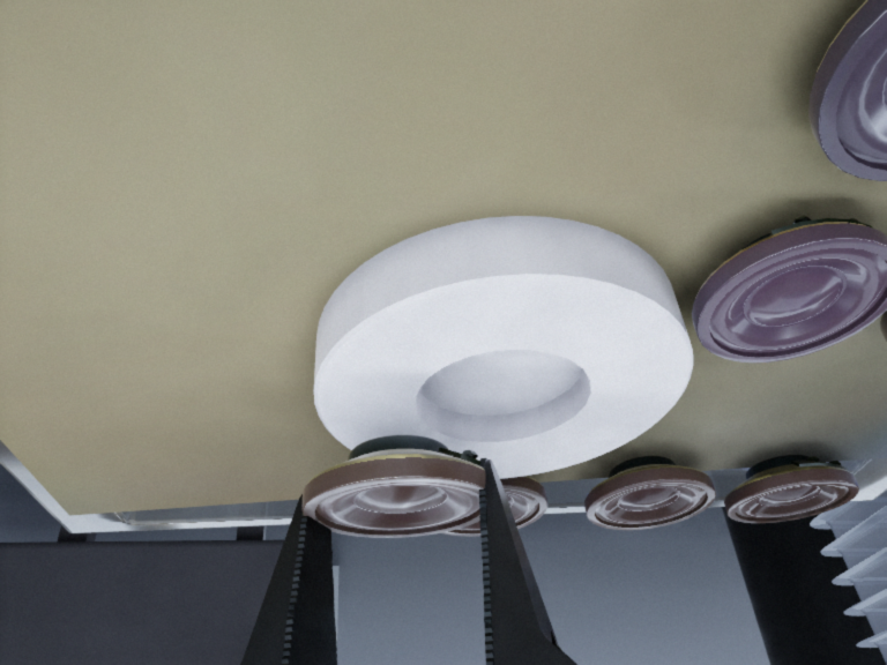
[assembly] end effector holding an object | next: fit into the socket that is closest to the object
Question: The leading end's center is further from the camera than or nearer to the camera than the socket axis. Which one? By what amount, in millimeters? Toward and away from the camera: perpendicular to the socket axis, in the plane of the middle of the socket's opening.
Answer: 1.6 mm nearer
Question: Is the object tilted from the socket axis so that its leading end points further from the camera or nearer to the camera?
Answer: nearer
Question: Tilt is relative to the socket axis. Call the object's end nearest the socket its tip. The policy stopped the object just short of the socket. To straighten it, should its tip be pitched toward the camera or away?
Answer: Its tip should be pitched away from the camera.
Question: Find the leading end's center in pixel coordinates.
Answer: (399, 452)
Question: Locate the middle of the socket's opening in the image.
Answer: (503, 400)
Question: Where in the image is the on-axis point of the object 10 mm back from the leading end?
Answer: (401, 508)
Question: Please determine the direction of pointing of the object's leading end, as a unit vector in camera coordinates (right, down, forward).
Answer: [-0.06, -0.85, 0.52]
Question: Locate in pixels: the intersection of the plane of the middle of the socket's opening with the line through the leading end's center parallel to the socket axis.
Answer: (397, 404)
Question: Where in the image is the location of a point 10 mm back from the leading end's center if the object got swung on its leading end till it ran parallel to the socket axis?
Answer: (400, 506)
